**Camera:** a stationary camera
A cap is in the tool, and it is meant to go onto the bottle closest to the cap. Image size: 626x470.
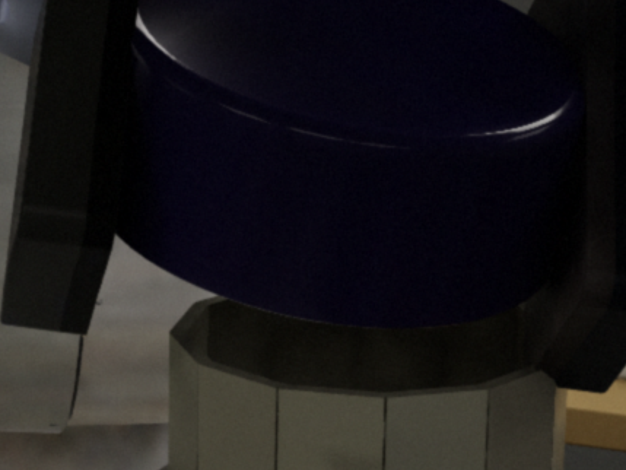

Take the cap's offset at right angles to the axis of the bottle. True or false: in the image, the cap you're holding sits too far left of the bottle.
True

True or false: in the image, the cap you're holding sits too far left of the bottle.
True

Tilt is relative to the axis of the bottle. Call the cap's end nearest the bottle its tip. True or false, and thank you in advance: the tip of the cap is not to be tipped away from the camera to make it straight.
True

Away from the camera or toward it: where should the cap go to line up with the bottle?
Away from it

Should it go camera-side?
No.

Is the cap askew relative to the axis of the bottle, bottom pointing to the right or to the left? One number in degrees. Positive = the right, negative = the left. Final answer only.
-9

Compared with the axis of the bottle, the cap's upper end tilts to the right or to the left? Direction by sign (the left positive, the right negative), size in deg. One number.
-9

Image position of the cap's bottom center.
[321, 218]

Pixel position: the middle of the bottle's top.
[370, 331]

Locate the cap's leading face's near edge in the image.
[309, 328]

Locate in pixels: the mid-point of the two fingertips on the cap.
[327, 331]

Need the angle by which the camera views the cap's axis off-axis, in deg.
65°

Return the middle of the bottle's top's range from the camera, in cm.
27.0 cm

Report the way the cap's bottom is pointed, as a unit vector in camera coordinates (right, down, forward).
[-0.17, 0.87, 0.47]

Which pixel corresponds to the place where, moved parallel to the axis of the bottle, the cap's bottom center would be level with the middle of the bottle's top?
[318, 345]

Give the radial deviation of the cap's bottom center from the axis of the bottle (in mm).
6.3 mm
